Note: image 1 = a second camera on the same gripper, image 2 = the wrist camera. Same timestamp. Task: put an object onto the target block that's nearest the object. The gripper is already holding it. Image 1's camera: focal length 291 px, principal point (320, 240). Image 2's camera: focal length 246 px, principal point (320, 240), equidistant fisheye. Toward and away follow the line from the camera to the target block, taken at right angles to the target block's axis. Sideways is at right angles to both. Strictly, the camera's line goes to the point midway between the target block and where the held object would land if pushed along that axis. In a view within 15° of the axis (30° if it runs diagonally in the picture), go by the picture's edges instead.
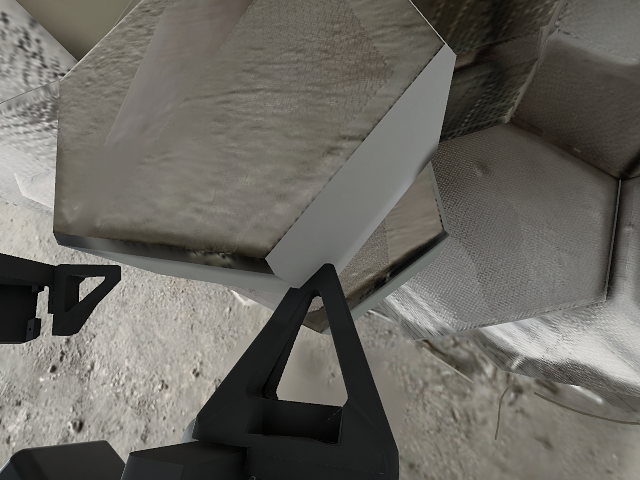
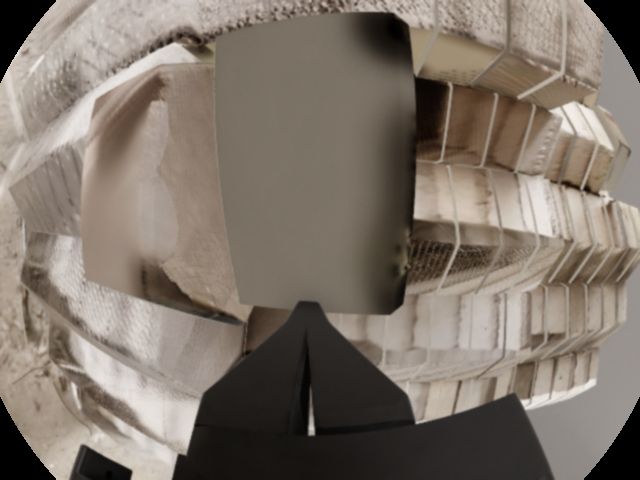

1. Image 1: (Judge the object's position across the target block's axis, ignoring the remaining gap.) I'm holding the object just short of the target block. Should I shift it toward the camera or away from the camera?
I should shift it toward the camera.

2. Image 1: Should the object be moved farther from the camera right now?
No

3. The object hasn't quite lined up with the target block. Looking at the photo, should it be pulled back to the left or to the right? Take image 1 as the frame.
It should be pulled back to the right.

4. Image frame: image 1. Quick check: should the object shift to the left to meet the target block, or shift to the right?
It should shift to the right.
